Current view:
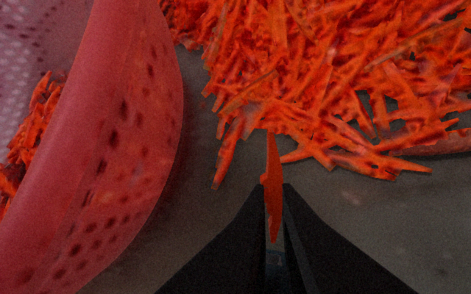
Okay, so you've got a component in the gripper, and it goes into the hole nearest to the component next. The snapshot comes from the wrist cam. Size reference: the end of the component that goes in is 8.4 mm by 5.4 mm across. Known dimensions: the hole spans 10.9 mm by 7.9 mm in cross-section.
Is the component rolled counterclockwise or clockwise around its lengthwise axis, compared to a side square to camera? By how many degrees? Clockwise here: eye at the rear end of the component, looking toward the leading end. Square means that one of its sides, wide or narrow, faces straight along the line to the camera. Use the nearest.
7.9° counterclockwise
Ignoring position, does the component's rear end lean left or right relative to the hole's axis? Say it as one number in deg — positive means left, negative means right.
8.5
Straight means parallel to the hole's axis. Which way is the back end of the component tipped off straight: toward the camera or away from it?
The back end is tipped toward the camera.
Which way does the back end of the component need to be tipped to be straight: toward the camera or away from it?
The back end needs to be tipped away from the camera.
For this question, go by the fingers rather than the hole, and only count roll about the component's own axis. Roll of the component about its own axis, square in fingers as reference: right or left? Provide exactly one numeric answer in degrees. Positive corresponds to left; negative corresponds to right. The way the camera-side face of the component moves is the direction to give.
-6.0
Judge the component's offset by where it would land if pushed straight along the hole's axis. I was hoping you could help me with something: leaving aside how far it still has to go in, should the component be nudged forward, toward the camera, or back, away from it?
back
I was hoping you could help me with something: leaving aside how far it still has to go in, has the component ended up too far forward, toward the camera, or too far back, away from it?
forward
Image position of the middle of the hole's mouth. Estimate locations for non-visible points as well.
[268, 258]
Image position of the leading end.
[272, 239]
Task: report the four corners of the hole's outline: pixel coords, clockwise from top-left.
[256, 251], [279, 255], [281, 265], [256, 260]
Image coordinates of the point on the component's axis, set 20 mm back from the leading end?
[272, 197]
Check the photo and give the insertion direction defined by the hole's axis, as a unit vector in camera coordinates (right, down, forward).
[-0.15, 0.98, 0.14]
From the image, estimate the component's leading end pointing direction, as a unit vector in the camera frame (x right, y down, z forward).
[0.05, 0.94, 0.33]
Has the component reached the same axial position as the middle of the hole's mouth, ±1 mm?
No
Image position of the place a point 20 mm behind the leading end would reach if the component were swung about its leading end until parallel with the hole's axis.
[280, 194]
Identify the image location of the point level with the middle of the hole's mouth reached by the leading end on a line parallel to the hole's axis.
[267, 267]
